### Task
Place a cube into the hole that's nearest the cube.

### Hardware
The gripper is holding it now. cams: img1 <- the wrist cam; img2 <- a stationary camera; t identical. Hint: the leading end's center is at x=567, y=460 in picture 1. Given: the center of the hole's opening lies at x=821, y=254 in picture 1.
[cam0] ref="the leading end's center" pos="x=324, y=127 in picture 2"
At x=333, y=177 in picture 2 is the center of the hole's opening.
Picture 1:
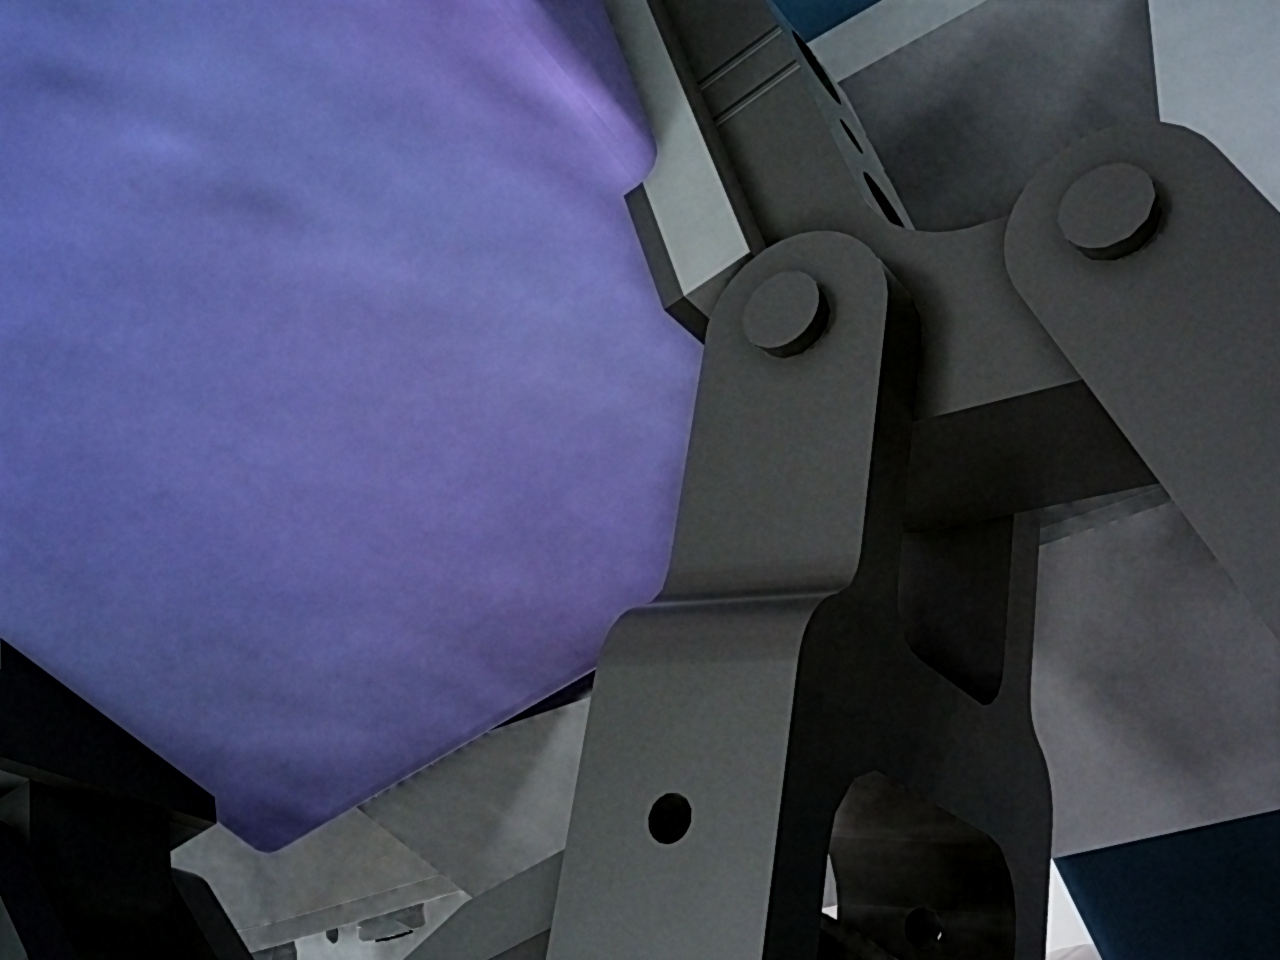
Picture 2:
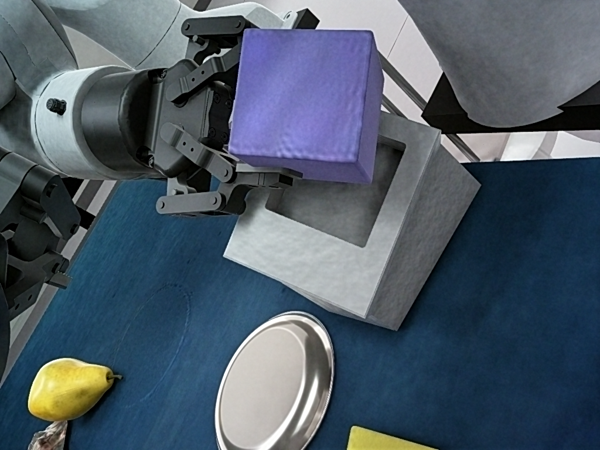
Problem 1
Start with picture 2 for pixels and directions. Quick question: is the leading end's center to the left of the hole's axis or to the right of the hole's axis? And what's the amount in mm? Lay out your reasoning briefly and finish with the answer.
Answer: Leading end at x=324, y=127, hole at x=333, y=177
Gap along the axis ≈ 1.3 mm
Pushed straight in, it lands at x=324, y=127
Its miss has a component of 8.7 px left
Scale that way ≈ 1.51 px/mm
Offset = 8.7 / 1.51 = 5.8 mm
So: 5.8 mm left
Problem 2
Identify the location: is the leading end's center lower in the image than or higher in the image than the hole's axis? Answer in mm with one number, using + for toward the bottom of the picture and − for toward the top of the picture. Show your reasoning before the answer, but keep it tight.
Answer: Leading end at x=324, y=127, hole at x=333, y=177
Gap along the axis ≈ 1.3 mm
Pushed straight in, it lands at x=324, y=127
Its miss has a component of 49.6 px toward the top of the picture
Scale that way ≈ 1.51 px/mm
Offset = 49.6 / 1.51 = 32.8 mm
So: -32.8
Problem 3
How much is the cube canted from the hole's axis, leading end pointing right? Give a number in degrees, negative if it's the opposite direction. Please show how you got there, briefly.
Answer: Leading end at x=324, y=127
50 mm back along its center line: x=307, y=105
If it were straight, that would be at x=307, y=104
The difference has a component of 0.4 px right
At about 1.73 px/mm, that's 0.4 / 1.73 = 0.2 mm
Its tail end leans asin(0.2 / 50) = 0° that way
So: 0
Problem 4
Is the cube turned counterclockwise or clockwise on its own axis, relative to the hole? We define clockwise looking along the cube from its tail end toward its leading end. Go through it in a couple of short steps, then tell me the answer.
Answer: Across its leading end, its midline runs from x=272, y=124 to x=378, y=130
Matched to the hole, that would run from x=276, y=110 to x=375, y=145
So it's rolled about 15° counterclockwise
So: Counterclockwise
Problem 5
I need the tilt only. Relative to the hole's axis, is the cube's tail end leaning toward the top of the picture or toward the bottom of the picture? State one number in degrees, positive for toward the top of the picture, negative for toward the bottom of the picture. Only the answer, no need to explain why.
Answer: -1
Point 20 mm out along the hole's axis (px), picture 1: x=707, y=105
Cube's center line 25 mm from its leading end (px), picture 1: x=405, y=288
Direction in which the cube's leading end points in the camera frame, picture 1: [0.59, 0.65, 0.48]
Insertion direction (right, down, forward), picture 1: [0.60, 0.64, 0.48]
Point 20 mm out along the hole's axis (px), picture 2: x=327, y=171
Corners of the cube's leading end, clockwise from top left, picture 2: x=279, y=73, x=384, y=77, x=372, y=184, x=266, y=175
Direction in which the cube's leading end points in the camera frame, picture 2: [0.23, 0.08, 0.97]
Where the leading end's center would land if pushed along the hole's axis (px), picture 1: x=575, y=468
